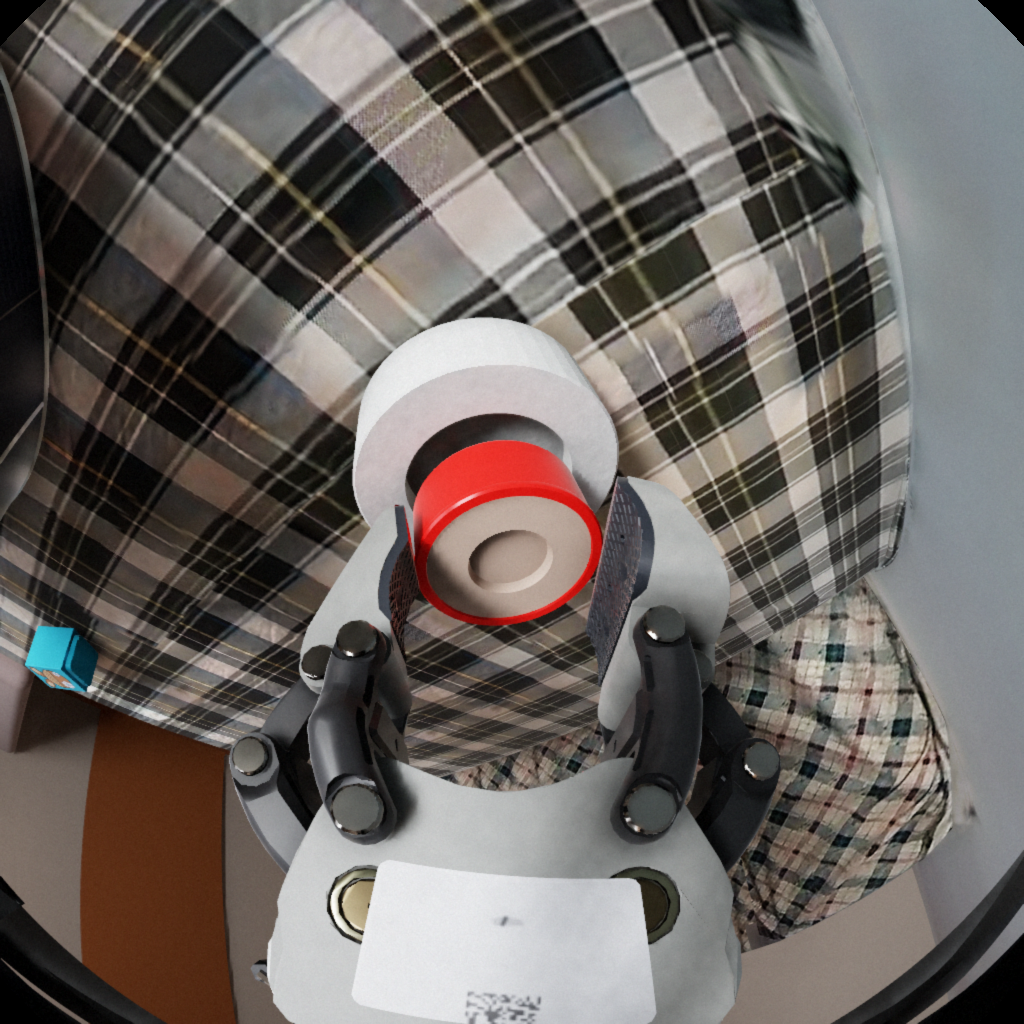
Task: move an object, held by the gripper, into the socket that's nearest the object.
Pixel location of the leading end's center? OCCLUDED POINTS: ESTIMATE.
[496, 510]
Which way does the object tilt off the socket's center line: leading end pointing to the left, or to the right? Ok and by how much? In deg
left, 1°
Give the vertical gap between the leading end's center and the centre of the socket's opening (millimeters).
6.1 mm
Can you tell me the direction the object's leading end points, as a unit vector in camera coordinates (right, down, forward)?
[-0.19, -0.61, 0.77]
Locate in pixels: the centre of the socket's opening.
[490, 484]
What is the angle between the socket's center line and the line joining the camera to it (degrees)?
43°
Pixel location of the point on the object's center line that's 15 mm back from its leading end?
[505, 542]
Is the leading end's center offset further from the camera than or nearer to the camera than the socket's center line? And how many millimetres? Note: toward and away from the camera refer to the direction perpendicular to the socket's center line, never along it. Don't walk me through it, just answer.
further, 5.9 mm
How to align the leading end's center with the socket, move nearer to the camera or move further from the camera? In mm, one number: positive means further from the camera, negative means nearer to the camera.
-5.9
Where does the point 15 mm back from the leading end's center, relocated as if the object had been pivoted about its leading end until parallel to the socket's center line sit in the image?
[505, 547]
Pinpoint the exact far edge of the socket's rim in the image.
[502, 538]
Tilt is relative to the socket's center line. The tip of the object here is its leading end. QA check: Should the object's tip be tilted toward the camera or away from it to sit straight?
The tip should be tilted 7° toward the camera.
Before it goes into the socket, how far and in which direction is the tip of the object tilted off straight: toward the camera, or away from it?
7° away from the camera
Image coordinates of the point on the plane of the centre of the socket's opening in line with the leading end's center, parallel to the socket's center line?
[493, 497]
